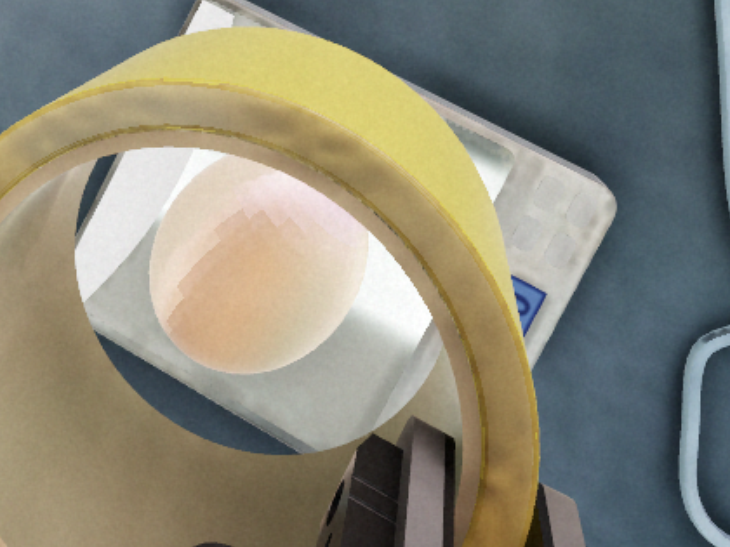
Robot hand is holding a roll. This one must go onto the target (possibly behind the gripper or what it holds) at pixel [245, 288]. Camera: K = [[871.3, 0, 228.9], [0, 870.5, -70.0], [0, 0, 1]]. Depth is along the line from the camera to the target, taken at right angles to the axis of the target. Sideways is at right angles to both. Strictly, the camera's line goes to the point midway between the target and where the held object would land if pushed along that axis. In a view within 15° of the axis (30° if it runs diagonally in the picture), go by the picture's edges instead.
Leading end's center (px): (254, 266)
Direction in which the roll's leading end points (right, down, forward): [0.22, -0.05, 0.97]
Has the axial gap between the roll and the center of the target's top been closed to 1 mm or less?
No
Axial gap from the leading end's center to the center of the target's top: 10 mm
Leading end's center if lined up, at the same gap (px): (237, 306)
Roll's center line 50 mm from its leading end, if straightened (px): (206, 376)
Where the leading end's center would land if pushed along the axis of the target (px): (261, 250)
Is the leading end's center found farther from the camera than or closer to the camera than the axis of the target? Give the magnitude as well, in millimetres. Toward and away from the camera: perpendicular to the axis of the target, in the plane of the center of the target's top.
Closer, 9 mm
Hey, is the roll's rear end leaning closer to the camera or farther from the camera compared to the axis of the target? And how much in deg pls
Farther, 6°
